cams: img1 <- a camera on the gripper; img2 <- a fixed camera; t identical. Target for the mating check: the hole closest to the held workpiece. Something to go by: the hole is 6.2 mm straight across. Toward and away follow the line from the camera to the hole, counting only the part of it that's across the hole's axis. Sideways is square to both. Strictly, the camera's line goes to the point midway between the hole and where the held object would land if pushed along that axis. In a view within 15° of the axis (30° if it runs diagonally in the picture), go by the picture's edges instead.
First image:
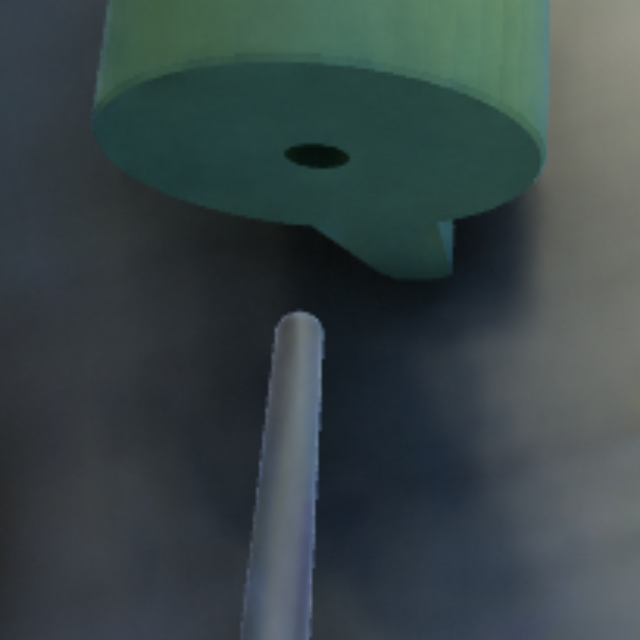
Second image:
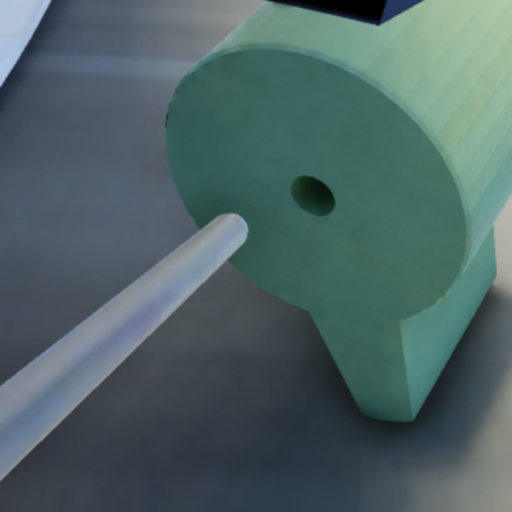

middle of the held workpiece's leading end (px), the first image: [300, 315]
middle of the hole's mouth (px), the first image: [317, 156]
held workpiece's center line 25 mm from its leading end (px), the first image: [277, 612]
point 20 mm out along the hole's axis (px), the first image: [299, 362]
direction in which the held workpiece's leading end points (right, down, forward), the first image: [0.07, -0.86, 0.50]
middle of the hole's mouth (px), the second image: [312, 196]
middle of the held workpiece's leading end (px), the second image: [237, 224]
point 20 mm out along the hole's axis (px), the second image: [231, 294]
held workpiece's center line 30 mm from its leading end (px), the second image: [68, 372]
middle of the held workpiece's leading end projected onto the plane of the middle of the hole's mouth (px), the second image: [313, 138]
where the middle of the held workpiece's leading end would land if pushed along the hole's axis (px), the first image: [317, 118]

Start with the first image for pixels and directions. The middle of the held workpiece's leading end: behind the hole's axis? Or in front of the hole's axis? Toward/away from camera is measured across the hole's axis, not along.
in front

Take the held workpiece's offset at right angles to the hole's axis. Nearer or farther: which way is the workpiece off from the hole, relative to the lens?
Nearer

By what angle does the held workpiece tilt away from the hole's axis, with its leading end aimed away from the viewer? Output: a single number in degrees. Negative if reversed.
+10

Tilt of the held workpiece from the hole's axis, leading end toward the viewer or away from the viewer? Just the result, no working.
away

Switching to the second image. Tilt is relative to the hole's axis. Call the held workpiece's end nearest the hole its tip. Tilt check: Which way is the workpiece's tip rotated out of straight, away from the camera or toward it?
The tip is rotated 9° away from the camera.

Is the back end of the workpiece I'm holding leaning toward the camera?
Yes.

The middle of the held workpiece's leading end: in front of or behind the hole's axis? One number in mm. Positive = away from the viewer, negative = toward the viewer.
-8.0

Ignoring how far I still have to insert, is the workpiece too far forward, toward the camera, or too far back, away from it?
It's too far forward.
